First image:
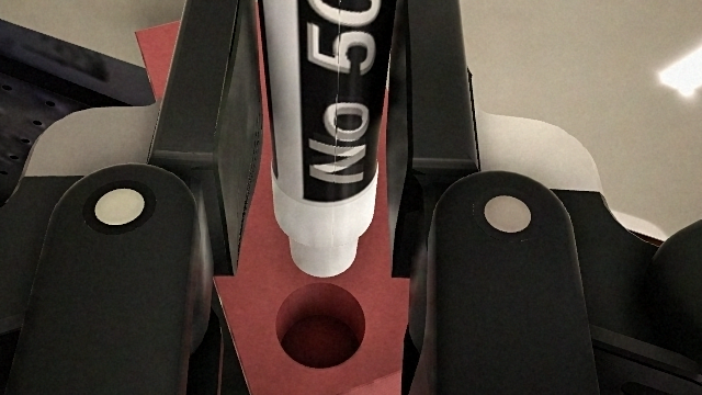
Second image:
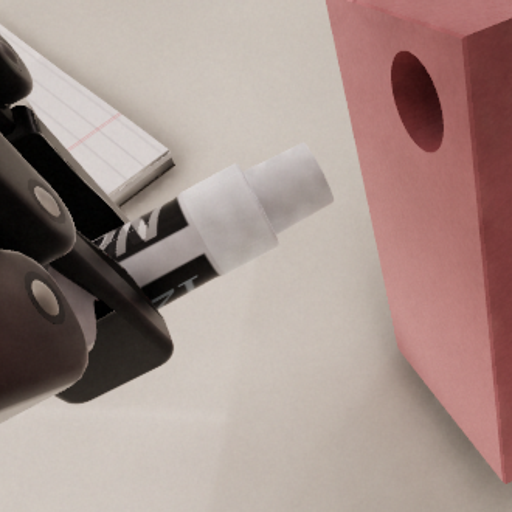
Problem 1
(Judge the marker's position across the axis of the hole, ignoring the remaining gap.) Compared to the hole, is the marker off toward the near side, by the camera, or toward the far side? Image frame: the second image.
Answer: Toward the far side, 5.7 mm.
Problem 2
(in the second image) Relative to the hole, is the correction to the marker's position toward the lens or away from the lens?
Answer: Toward the lens
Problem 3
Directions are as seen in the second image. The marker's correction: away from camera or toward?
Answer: Toward the camera.
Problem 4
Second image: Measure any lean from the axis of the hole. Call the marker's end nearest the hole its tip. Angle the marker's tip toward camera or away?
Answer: away
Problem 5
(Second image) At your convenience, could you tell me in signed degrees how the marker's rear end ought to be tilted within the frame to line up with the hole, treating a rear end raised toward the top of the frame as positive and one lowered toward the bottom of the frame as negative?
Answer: +6°
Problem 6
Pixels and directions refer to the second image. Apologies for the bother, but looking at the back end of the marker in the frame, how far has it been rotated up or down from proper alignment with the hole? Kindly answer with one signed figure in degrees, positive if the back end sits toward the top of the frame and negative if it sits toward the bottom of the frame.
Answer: -6°
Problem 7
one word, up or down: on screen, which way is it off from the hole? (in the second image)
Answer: down
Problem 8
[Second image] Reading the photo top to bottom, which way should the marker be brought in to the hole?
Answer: Toward the top
